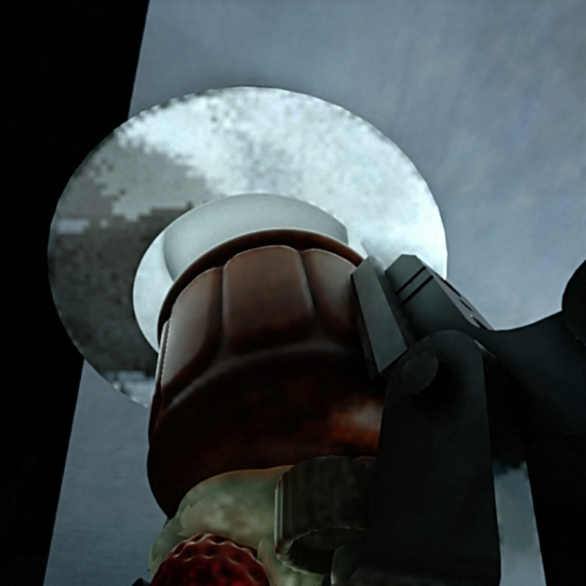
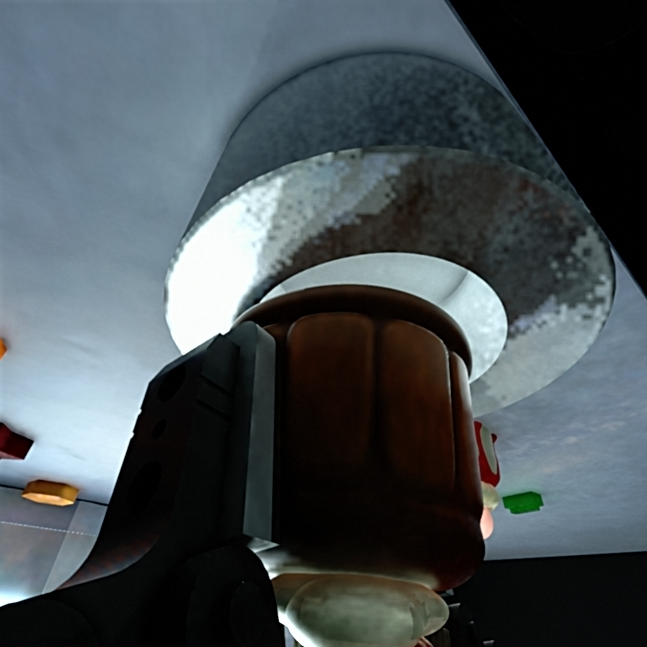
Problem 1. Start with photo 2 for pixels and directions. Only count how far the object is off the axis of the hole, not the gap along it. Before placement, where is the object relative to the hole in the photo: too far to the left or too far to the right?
It's too far to the left.
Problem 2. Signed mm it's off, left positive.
7 mm
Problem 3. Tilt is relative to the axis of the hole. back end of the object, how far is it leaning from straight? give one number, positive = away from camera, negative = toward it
+2°
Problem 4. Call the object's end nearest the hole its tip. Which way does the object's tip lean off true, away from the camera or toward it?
Toward
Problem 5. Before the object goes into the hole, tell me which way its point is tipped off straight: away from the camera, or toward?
Toward
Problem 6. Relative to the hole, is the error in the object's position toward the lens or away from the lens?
Away from the lens
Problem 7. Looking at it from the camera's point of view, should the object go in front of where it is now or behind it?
front
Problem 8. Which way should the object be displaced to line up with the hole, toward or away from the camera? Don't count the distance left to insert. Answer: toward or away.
toward
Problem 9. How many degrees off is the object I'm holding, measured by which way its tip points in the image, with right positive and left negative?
2°
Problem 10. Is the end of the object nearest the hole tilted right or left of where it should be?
right
